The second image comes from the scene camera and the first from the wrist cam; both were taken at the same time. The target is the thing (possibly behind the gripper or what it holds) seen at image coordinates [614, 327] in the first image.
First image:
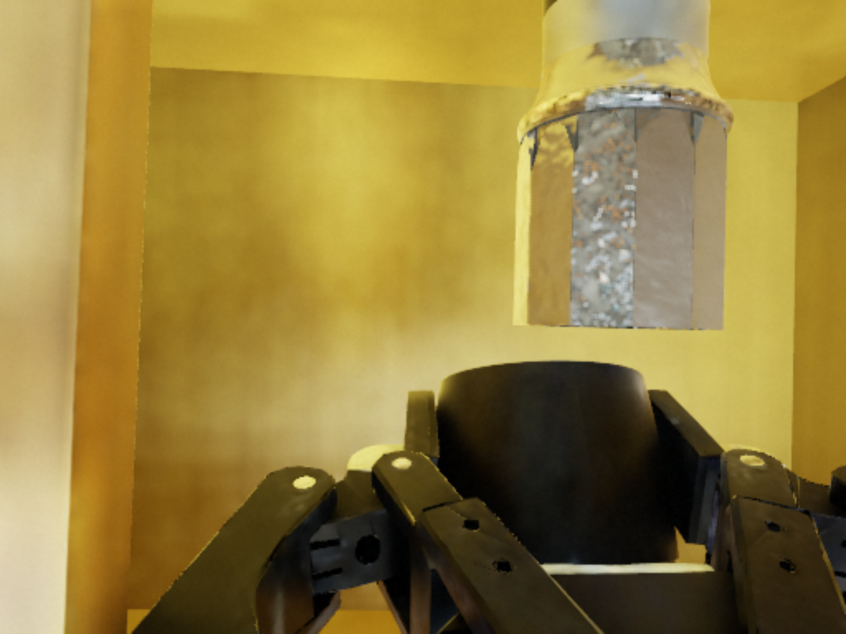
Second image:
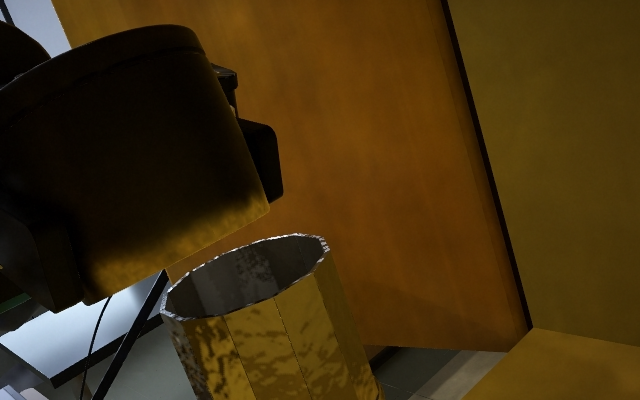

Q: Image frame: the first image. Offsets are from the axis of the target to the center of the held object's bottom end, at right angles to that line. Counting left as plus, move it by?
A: -18 mm
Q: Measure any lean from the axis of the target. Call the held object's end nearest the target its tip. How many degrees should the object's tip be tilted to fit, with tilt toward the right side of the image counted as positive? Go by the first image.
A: 6°
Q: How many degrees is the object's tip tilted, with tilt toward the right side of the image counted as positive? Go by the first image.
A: -6°
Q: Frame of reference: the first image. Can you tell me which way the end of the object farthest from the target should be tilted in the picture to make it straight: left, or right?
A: Left
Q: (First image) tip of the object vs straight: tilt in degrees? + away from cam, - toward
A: +14°
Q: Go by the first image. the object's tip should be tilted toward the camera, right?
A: yes
